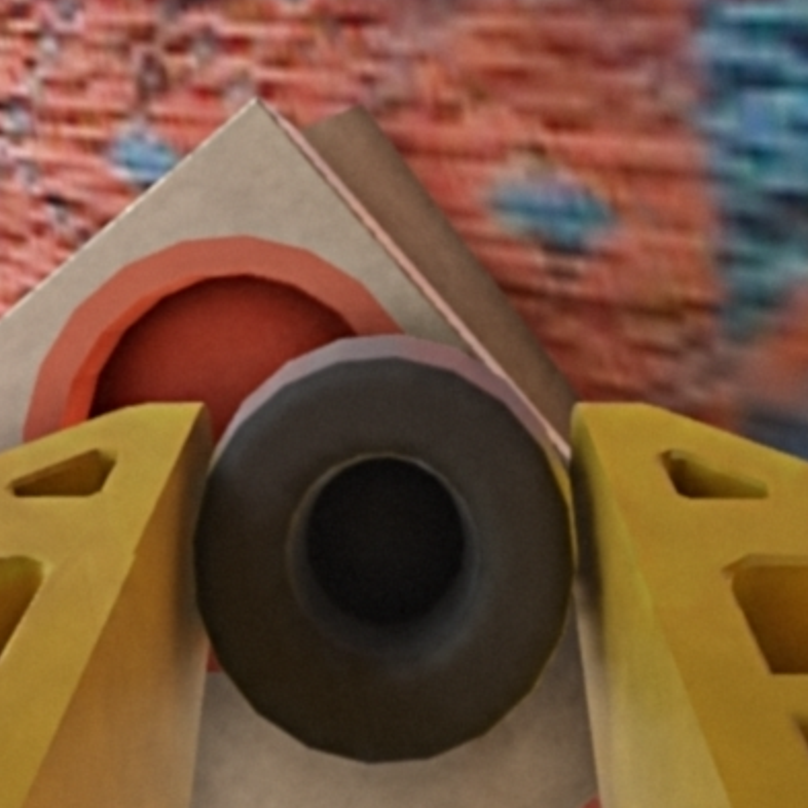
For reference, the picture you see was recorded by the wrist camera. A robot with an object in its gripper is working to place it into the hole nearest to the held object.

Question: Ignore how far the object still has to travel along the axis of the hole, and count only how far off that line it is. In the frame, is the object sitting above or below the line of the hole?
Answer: Below

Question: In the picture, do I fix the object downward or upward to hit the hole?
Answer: Fix it upward in the picture.

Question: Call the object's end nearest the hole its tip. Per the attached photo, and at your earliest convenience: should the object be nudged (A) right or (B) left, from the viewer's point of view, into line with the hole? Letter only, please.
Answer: B

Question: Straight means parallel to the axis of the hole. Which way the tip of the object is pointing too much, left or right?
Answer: It points too much to the left.
